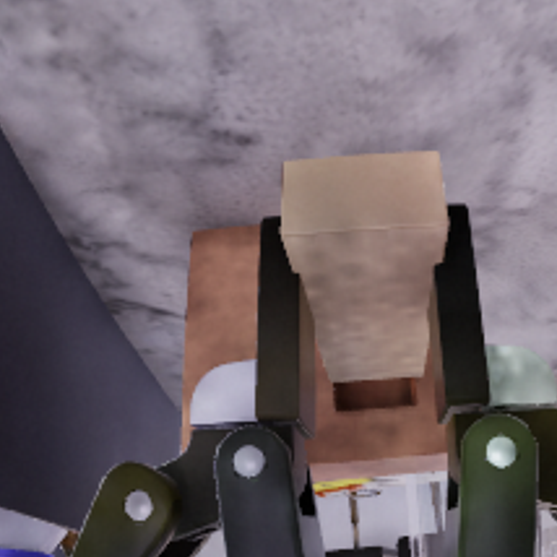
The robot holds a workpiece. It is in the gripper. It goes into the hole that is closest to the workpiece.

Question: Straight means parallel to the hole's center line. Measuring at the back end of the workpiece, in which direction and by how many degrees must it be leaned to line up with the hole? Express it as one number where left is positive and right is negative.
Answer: -3°

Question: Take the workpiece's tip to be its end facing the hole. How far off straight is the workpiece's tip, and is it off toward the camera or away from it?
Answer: 5°, away from the camera

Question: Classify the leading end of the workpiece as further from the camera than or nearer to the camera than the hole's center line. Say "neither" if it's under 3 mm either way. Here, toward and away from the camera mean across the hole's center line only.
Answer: Nearer

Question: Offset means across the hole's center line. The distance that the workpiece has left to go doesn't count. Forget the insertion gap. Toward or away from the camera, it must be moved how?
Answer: Away from the camera

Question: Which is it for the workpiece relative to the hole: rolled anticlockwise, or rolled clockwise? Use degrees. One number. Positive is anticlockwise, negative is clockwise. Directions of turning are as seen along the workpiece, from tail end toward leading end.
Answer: -2

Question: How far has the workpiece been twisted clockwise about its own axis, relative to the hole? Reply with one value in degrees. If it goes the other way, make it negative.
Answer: 2
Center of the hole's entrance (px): (374, 384)
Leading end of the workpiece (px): (375, 354)
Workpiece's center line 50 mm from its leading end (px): (368, 266)
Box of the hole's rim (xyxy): [331, 357, 418, 412]
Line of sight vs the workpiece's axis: 20°
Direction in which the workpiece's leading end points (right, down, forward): [0.01, 0.29, 0.96]
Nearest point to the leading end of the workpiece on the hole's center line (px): (379, 329)
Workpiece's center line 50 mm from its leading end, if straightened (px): (384, 249)
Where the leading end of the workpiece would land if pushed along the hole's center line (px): (371, 404)
